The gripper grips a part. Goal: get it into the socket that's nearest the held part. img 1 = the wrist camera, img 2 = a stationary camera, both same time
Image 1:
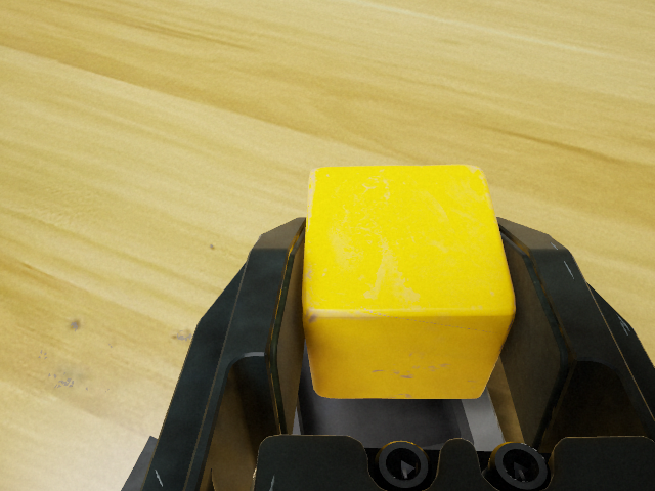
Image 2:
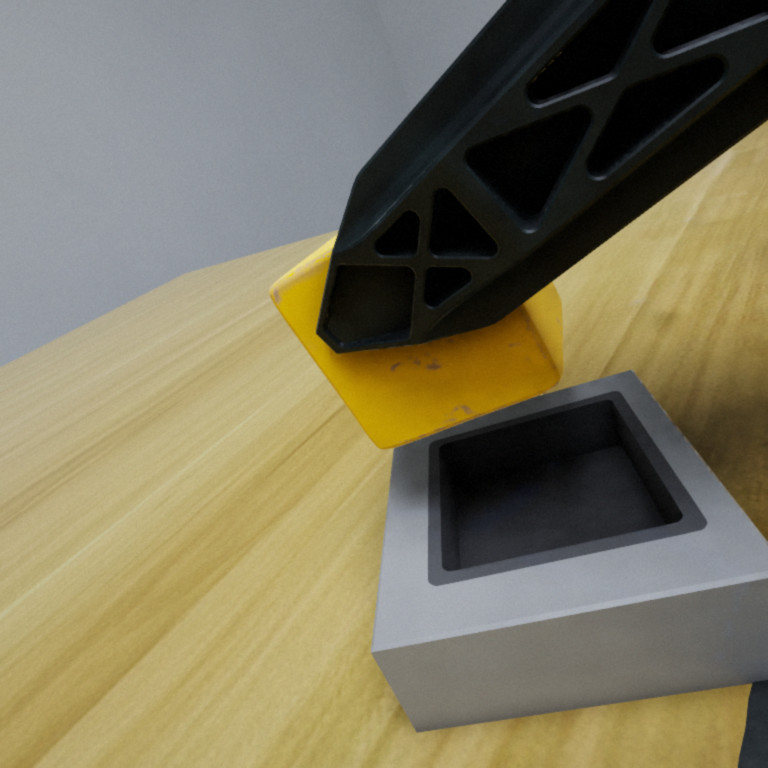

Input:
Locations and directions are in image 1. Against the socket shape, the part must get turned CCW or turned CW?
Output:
CCW

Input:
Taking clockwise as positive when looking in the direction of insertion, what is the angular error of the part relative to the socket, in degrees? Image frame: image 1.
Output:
11°

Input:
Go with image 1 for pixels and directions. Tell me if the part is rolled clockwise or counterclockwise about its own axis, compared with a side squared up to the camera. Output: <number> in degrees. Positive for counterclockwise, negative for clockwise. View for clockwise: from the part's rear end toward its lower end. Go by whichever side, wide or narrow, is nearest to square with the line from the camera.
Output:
8

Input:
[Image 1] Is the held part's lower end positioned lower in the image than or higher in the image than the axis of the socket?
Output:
Higher

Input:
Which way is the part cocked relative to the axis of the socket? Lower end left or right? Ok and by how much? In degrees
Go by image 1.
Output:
1° left

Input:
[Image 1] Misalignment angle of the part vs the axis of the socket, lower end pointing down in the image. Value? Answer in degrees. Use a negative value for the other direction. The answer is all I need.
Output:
11

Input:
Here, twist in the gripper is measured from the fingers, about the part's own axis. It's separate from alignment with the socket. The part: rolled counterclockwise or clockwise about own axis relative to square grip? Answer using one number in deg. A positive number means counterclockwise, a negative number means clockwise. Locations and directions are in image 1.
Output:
1
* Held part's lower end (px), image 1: (392, 327)
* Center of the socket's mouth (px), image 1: (367, 377)
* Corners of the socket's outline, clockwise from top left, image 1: (282, 322), (419, 294), (462, 438), (306, 472)
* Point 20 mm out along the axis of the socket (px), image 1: (367, 359)
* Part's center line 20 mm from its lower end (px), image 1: (396, 284)
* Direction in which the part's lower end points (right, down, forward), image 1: [0.05, 0.63, 0.78]
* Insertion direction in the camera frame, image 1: [0.06, 0.46, 0.89]
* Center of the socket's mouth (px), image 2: (536, 475)
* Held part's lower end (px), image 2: (476, 375)
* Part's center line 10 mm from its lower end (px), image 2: (454, 337)
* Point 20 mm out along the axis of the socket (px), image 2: (512, 399)
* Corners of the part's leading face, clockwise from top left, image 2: (419, 366), (563, 302), (567, 388), (377, 457)
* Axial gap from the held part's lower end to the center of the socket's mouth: 24 mm
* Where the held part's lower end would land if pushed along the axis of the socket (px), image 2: (506, 460)
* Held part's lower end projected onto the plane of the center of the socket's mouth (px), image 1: (388, 352)
